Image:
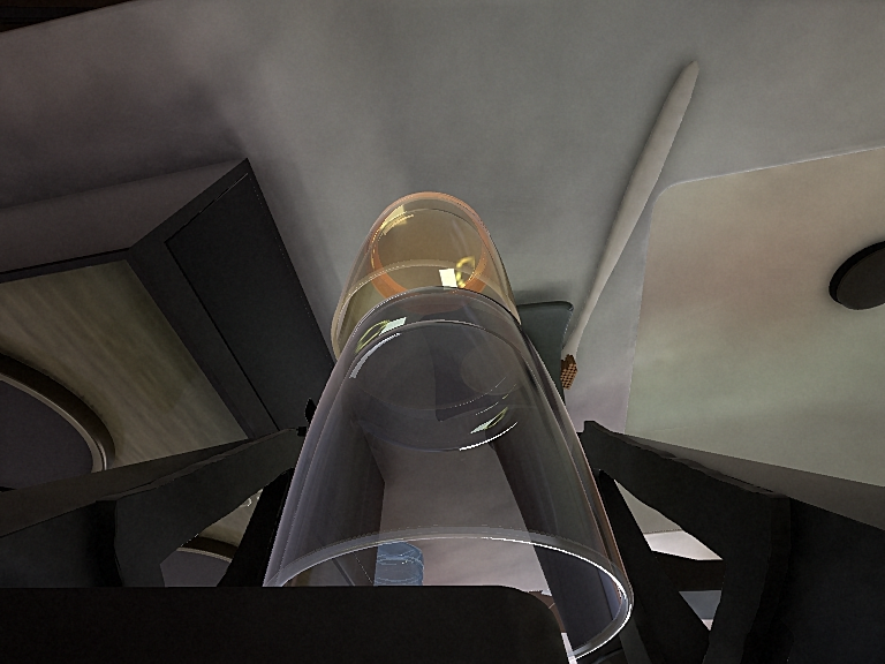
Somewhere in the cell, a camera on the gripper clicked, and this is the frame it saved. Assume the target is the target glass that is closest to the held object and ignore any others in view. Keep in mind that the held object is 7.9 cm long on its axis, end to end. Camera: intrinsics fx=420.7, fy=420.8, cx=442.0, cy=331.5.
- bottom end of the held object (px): (438, 362)
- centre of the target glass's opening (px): (426, 345)
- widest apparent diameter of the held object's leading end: 181 px
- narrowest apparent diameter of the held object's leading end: 139 px
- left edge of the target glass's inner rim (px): (336, 344)
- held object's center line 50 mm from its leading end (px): (442, 493)
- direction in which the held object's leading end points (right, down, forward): [-0.03, -0.59, 0.81]
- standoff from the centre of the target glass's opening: 14.6 mm
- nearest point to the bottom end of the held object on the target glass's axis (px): (426, 372)
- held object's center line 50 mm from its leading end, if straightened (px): (439, 495)
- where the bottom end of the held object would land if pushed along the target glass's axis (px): (438, 336)

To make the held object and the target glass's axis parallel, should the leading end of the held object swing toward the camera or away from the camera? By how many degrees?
toward, 1 deg

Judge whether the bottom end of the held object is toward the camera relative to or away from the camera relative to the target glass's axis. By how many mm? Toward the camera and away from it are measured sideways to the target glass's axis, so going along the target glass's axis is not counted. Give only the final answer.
toward, 4.6 mm

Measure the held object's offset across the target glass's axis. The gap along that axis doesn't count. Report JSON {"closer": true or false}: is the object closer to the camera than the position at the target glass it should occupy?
{"closer": true}

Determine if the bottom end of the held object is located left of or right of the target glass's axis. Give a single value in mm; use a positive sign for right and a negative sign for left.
4.2

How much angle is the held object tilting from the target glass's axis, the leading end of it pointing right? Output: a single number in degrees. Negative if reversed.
-1

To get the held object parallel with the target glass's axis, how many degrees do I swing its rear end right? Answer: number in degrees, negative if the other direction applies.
-1
